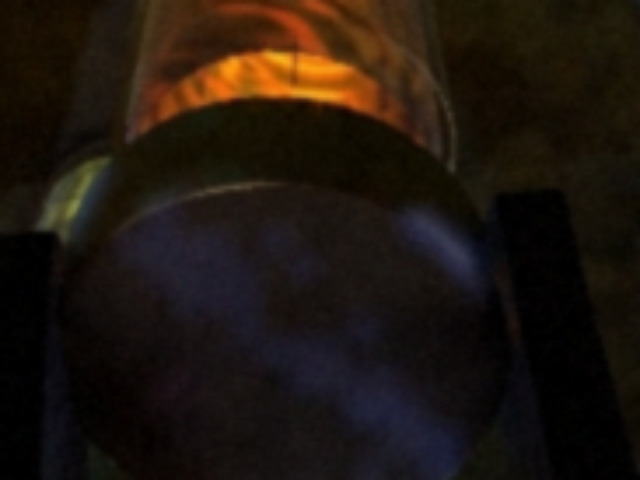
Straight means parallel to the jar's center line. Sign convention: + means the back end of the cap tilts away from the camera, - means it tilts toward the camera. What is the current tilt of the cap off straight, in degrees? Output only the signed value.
-5
